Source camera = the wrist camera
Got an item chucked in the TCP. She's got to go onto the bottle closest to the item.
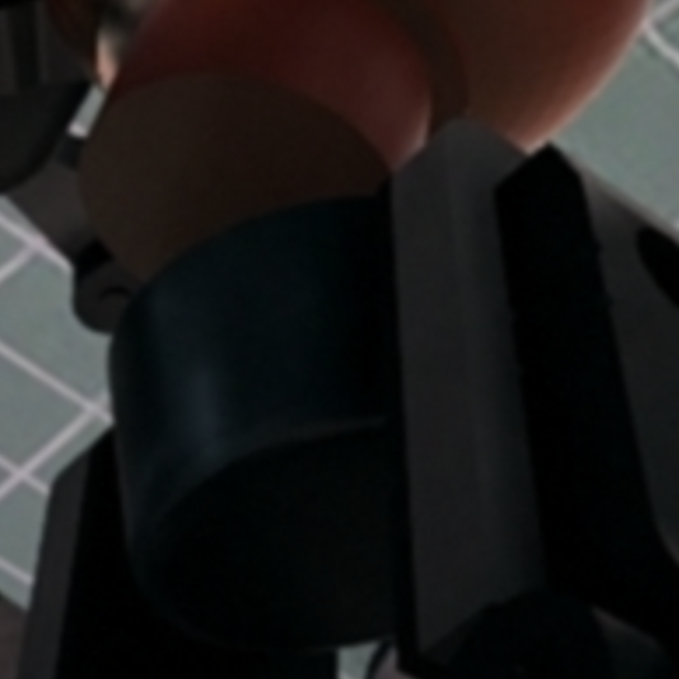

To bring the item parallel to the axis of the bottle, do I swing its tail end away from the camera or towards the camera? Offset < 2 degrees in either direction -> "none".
towards

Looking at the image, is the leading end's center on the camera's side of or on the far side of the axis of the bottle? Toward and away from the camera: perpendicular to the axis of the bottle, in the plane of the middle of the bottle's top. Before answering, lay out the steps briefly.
Leading end at (321, 334), bottle at (239, 205)
Gap along the axis ≈ 7.6 mm
Pushed straight on, it lands at (340, 259)
Its miss has a component of 23.6 px away from the camera
Scale that way ≈ 9.48 px/mm
Offset = 23.6 / 9.48 = 2.5 mm
Final answer: far side
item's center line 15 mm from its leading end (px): (363, 525)
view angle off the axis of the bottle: 45 degrees
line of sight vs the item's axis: 56 degrees
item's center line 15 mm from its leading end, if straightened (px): (277, 509)
